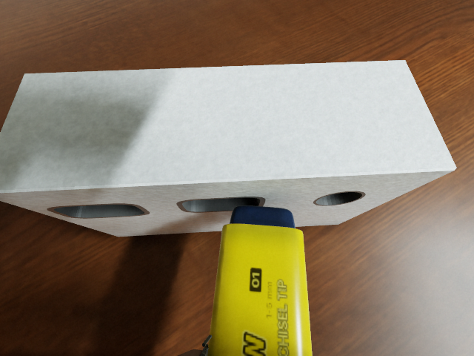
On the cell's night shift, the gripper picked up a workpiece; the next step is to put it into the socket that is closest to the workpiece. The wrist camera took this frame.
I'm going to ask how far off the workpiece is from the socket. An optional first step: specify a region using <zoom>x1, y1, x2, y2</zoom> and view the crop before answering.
<zoom>150, 116, 390, 356</zoom>
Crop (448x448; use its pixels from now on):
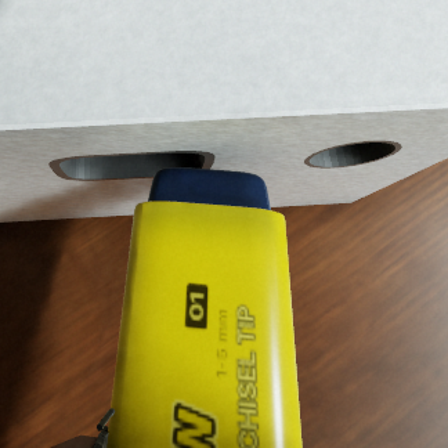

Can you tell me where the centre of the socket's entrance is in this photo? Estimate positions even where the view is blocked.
[133, 167]

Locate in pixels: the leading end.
[208, 177]

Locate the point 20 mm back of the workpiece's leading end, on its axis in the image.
[205, 302]

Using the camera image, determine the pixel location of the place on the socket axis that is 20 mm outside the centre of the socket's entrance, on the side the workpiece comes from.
[137, 285]

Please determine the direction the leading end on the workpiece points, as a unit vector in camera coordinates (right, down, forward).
[0.08, -0.85, 0.52]

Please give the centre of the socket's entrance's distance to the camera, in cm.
7.7 cm

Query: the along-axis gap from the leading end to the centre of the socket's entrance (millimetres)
3

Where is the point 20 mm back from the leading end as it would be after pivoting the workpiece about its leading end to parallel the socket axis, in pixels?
[221, 304]

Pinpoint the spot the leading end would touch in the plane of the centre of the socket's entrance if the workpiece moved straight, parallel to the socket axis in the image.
[206, 158]

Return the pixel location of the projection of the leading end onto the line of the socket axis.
[134, 185]

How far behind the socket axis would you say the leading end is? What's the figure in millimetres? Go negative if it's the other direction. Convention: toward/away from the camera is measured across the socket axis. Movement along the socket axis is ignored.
-3

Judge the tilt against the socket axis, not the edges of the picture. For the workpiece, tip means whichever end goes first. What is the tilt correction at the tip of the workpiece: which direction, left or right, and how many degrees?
Left, 8°

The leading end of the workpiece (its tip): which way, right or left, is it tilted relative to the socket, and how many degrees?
Right, 8°

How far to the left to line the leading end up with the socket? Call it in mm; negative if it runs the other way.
13

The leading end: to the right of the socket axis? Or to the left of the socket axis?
right

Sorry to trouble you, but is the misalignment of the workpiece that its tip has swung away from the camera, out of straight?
Yes
